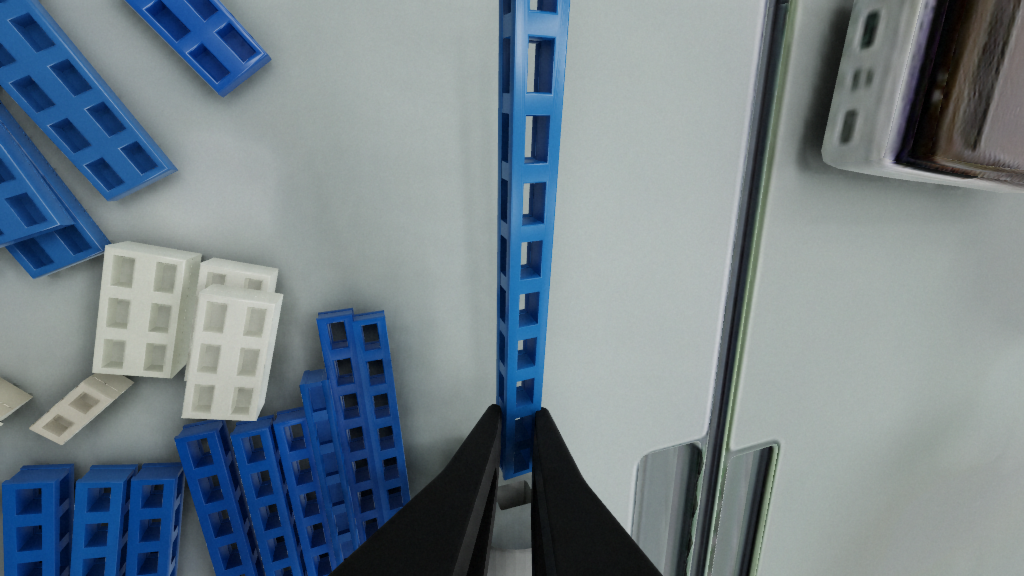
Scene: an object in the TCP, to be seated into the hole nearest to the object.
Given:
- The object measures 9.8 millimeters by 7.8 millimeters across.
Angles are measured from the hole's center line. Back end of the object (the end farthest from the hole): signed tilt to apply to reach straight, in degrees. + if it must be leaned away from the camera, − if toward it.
13°

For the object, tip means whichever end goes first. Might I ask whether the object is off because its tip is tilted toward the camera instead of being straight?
No

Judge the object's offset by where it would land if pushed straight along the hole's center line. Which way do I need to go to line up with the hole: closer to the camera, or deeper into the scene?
Deeper into the scene.

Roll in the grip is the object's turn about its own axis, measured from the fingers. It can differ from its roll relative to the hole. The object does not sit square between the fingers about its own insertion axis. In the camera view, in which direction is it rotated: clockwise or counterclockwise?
Counterclockwise

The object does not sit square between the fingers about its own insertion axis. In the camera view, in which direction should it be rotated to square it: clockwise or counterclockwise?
Clockwise
